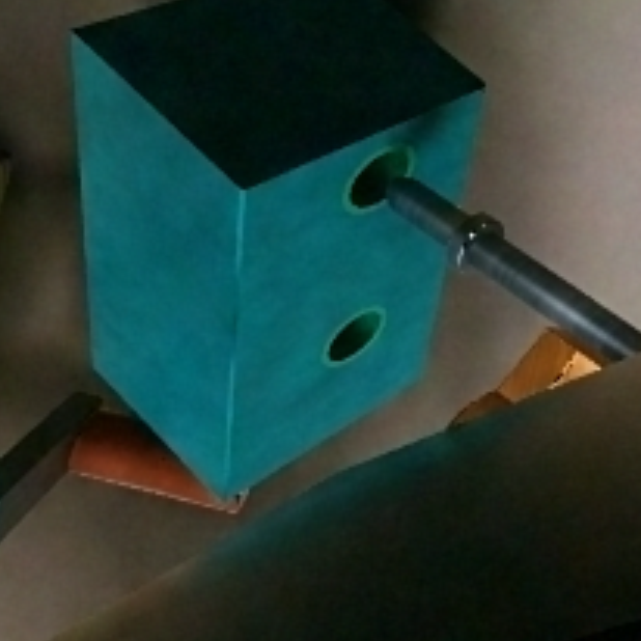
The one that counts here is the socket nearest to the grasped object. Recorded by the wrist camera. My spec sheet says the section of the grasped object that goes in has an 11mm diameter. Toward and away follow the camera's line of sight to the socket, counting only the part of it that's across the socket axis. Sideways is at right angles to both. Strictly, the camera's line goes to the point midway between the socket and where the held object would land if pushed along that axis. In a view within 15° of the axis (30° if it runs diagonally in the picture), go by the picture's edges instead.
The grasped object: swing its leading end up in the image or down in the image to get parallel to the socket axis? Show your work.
Leading end at (395, 188)
50 mm back along its center line: (603, 331)
If it were straight, that would be at (591, 363)
The difference has a component of 30.9 px up in the image
At about 6.09 px/mm, that's 30.9 / 6.09 = 5.1 mm
Its rear end leans asin(5.1 / 50) = 6° that way, so its leading end points down in the image
Answer: up
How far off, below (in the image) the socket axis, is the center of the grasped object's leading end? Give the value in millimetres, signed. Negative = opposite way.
-0.6
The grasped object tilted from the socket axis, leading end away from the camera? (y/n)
yes
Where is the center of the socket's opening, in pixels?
(379, 179)
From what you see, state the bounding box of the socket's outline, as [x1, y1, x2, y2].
[349, 150, 408, 207]
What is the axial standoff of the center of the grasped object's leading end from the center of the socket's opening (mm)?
5.6 mm
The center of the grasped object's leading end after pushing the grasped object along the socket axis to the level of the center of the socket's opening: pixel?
(374, 170)
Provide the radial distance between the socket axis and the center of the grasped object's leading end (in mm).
3.7 mm
